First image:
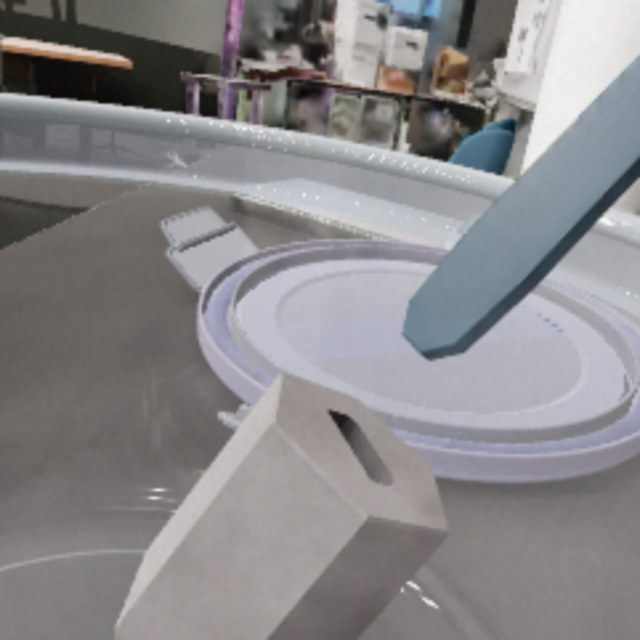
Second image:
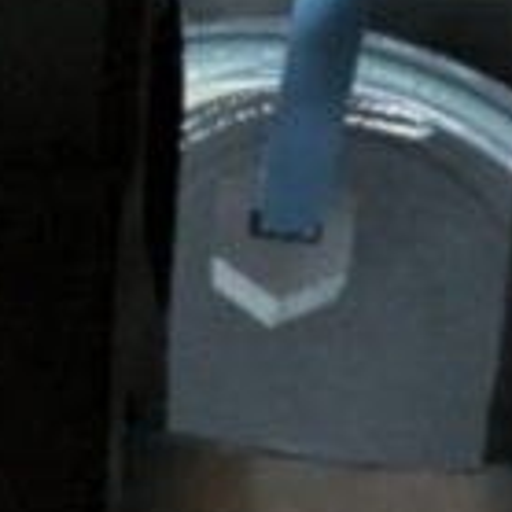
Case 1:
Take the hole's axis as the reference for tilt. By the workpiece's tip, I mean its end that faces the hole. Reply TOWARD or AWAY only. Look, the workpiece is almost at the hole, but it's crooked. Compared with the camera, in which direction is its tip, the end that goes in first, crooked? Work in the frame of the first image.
TOWARD
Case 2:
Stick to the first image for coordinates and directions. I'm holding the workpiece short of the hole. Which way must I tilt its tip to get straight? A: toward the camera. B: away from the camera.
B
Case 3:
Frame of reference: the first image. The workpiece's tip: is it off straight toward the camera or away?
Toward, by 8°.
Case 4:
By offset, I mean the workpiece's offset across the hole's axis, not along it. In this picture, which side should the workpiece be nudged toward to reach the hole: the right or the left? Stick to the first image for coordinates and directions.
It should be nudged toward the right.
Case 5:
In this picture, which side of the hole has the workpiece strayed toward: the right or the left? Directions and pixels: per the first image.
It has strayed toward the left.
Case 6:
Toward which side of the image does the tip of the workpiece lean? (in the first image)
Left
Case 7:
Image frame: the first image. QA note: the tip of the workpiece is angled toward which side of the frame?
Left
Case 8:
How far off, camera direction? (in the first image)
3 mm too close to the camera.
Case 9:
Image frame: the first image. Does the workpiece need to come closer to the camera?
No.
